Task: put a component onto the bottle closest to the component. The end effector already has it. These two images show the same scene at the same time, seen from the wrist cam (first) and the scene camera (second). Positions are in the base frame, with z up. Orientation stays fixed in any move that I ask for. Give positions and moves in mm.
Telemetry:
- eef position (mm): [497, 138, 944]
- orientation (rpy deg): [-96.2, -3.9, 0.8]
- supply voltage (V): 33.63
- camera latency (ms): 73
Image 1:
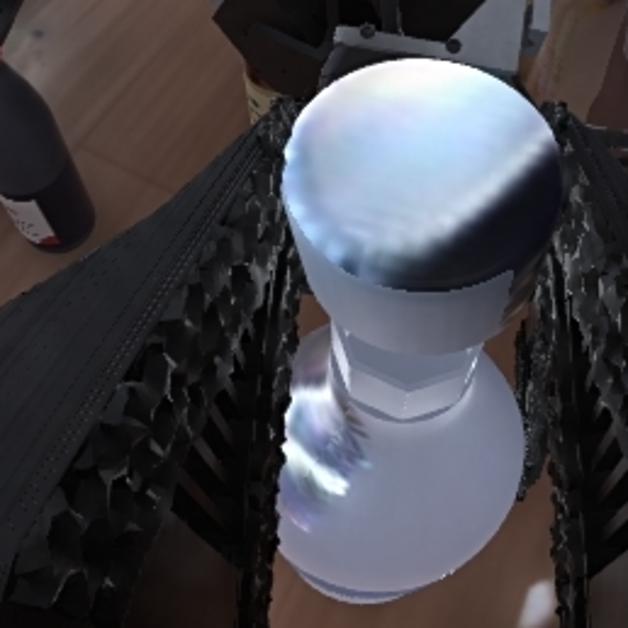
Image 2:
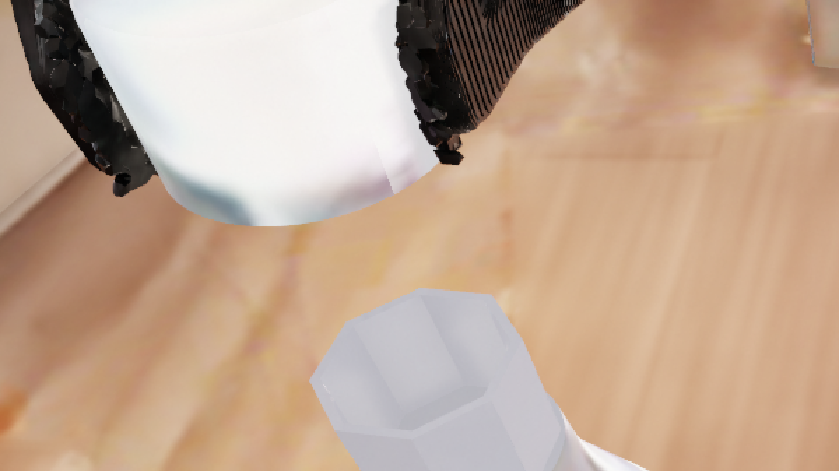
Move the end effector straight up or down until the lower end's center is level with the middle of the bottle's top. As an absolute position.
[497, 138, 910]
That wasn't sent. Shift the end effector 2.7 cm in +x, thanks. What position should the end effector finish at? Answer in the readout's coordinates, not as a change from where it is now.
[524, 138, 944]
